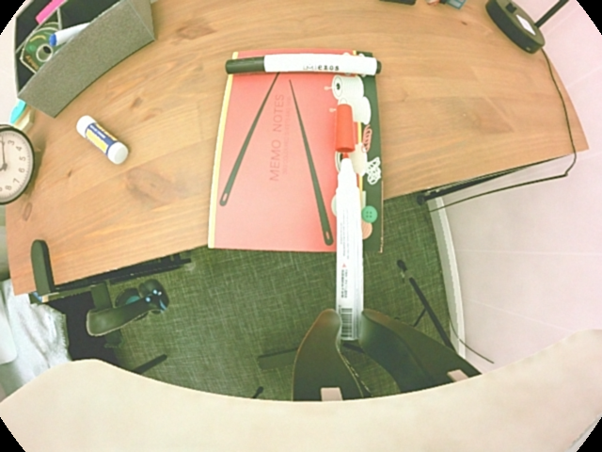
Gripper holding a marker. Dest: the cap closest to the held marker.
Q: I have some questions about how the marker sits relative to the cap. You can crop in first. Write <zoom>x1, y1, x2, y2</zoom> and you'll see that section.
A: <zoom>310, 110, 410, 210</zoom>
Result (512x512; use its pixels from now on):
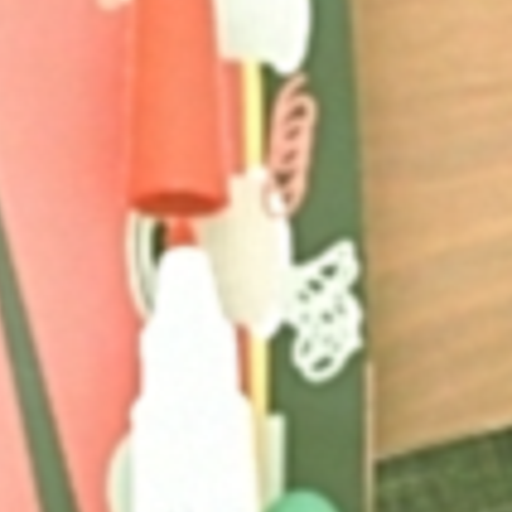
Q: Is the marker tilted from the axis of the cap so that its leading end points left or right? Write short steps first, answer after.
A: Leading end at (181, 225)
30 mm back along its center line: (191, 417)
If it were straight, that would be at (181, 434)
The difference has a component of 10.0 px right
At about 7.42 px/mm, that's 10.0 / 7.42 = 1.3 mm
Its tail end leans asin(1.3 / 30) = 2° that way, so its leading end points left
So: Left
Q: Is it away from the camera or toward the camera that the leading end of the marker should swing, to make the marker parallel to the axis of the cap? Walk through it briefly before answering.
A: If it were straight, the marker would be seen about 72° from end-on
It's seen about 57° from end-on
Its tail end leans 72 - 57 = 15° toward the camera, so its leading end points away from the camera
So: Toward
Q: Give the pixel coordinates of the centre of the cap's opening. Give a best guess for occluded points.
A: (177, 203)
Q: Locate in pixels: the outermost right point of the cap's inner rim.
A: (221, 204)
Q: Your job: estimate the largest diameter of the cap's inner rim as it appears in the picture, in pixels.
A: 87 px
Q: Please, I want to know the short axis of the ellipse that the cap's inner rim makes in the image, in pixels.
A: 28 px
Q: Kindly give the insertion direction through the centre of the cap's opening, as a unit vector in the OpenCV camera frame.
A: [0.03, -1.00, 0.02]
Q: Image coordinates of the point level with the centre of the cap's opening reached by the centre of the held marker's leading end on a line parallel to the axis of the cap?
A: (181, 208)
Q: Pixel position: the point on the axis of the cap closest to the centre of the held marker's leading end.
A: (177, 221)
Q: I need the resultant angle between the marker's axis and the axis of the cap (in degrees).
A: 15°
